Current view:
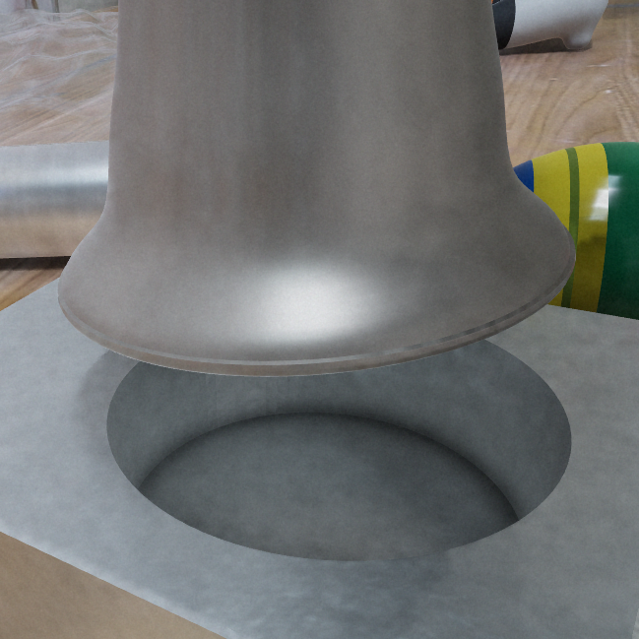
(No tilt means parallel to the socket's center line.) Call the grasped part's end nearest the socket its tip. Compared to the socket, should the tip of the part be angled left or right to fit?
Left.
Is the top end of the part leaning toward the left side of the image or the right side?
Left side
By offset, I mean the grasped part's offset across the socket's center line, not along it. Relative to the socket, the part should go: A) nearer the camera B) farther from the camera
A
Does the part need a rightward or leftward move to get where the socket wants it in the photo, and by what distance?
Rightward, 5.8 mm
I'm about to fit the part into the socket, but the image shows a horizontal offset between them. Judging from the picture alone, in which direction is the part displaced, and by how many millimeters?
Left, 5.8 mm.
